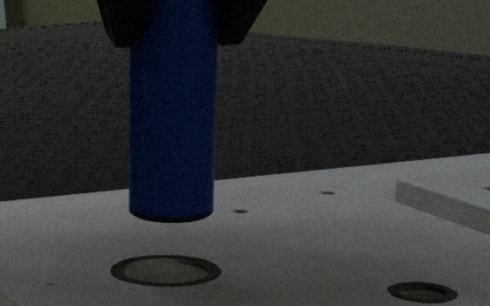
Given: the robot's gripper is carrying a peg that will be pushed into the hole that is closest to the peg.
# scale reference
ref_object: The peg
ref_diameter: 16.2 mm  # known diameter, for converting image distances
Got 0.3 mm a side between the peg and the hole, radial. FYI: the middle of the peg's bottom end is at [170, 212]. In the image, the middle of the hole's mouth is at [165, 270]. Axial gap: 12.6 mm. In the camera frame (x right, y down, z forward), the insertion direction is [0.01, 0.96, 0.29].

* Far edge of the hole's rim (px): [165, 258]
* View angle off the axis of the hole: 73 degrees
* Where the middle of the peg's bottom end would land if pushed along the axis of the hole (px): [169, 274]

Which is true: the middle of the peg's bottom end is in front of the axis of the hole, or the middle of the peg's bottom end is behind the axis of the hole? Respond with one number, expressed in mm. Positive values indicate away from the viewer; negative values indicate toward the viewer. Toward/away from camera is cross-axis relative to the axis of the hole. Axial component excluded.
-3.0

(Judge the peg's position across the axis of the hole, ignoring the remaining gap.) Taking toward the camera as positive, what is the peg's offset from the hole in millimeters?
3.0 mm

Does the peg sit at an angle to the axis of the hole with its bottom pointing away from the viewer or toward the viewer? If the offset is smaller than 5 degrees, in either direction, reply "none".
none

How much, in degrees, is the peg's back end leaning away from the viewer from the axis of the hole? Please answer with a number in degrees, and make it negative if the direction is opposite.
-1
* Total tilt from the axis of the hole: 1 degree
